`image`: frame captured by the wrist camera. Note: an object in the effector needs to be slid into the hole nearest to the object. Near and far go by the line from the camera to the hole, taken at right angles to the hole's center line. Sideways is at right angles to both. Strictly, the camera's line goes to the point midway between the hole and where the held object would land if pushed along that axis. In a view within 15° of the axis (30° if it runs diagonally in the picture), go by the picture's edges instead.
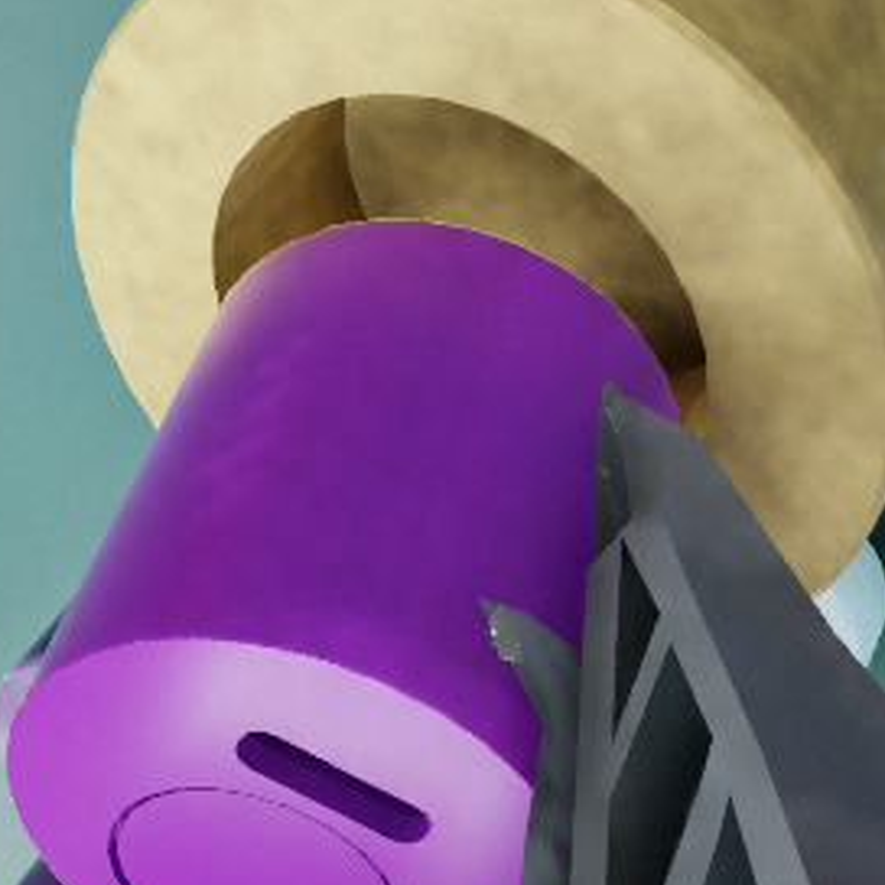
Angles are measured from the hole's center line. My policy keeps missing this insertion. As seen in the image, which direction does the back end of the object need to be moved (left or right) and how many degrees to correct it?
Left, 11 degrees

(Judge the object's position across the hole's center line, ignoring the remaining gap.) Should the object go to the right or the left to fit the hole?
It should go to the left.
